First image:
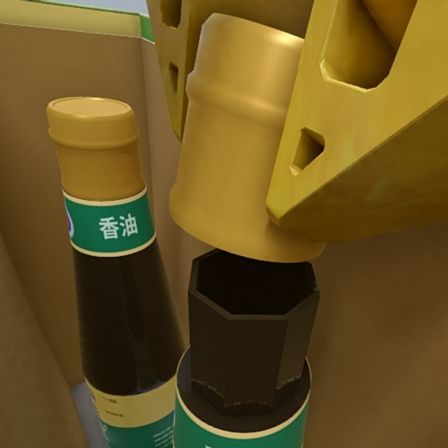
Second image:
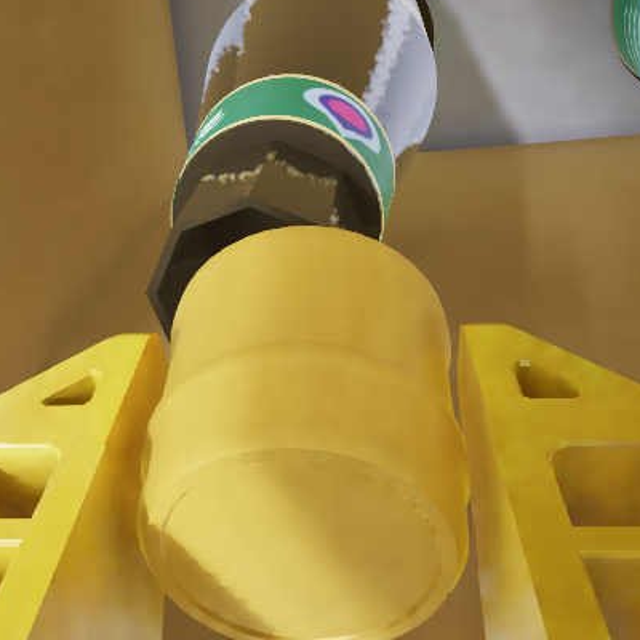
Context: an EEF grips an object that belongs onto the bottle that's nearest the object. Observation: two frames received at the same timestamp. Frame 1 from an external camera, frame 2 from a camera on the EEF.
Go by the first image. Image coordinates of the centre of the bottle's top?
[255, 276]
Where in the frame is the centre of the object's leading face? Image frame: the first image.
[249, 223]
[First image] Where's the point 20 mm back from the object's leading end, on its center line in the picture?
[275, 128]
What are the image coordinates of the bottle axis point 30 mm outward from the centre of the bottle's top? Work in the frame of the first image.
[269, 129]
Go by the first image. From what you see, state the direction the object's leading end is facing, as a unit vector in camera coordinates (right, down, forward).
[-0.30, 0.85, 0.44]
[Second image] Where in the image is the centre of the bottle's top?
[249, 299]
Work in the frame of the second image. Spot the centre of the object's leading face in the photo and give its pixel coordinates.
[308, 341]
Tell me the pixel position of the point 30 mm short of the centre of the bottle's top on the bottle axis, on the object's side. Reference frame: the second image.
[211, 409]
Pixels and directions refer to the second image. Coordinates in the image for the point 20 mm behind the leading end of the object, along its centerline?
[302, 456]
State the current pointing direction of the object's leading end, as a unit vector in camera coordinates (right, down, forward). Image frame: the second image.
[0.12, -0.58, 0.81]
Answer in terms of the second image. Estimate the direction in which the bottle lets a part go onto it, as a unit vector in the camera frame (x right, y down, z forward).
[0.18, -0.38, 0.91]
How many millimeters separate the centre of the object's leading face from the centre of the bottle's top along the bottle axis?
7.7 mm
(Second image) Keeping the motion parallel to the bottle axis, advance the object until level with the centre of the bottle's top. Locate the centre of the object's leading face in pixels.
[312, 316]
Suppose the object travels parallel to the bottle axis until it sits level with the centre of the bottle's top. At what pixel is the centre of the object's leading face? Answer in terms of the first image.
[247, 253]
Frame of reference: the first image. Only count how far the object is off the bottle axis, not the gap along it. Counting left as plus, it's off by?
2.1 mm
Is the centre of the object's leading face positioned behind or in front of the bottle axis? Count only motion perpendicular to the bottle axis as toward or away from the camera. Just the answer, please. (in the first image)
behind
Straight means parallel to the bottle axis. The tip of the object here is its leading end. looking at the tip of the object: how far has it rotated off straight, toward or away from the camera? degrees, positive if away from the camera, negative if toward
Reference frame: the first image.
-9°
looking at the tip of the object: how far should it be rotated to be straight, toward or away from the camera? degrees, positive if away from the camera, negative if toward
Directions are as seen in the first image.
+9°
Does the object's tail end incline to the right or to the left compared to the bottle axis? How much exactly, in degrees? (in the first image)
right, 10°
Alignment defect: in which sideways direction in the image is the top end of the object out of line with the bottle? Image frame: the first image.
Right
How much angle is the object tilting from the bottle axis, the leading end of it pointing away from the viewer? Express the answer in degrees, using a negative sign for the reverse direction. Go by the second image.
-12
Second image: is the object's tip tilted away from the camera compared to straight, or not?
no
